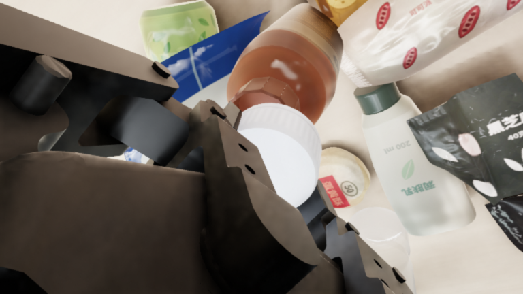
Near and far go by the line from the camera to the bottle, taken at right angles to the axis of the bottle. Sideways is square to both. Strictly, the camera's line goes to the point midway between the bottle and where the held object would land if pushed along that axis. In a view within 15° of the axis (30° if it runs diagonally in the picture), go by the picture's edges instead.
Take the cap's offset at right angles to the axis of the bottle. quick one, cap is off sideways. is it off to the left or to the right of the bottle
to the right
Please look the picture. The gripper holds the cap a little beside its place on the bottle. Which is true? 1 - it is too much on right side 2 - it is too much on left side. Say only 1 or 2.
1
